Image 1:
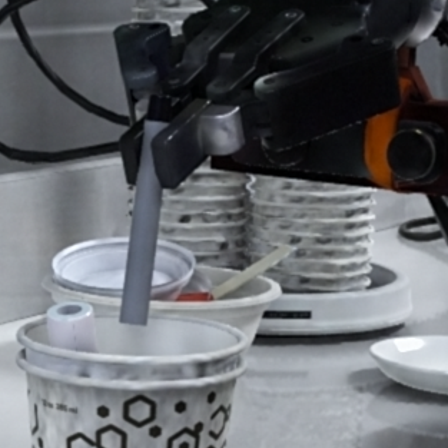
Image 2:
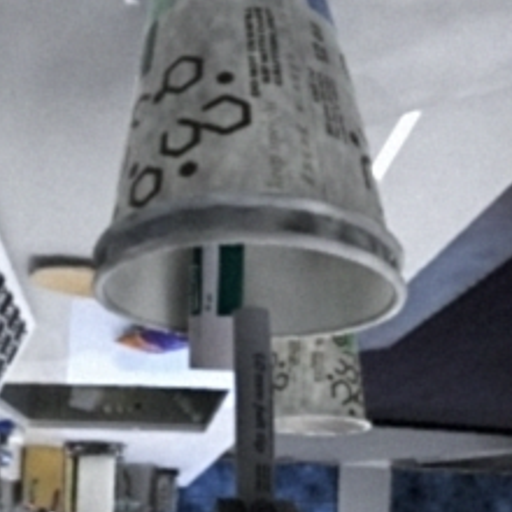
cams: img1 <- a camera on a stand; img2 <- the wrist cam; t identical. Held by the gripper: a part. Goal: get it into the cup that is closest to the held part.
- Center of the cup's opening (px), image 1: (131, 334)
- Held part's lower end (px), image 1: (132, 323)
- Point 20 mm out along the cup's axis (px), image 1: (133, 283)
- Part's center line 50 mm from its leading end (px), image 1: (148, 195)
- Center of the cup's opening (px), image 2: (249, 300)
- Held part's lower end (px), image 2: (251, 314)
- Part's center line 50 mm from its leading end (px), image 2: (254, 487)
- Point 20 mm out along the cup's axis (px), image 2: (249, 367)
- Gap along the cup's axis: 4.3 mm
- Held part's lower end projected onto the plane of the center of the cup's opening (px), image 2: (251, 300)
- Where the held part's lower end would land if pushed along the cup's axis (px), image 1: (132, 334)
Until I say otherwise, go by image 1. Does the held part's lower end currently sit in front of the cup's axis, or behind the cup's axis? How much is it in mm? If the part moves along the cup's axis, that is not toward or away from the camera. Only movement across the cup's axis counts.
In front, 0.4 mm
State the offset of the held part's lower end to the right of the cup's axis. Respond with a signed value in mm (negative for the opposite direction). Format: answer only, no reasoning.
0.5
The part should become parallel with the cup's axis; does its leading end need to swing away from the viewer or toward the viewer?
Away
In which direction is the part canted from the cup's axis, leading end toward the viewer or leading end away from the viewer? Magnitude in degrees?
Toward, 7°
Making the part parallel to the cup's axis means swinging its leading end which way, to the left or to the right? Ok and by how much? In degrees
Right, 5°
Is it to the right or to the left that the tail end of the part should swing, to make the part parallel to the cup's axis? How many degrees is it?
Left, 5°
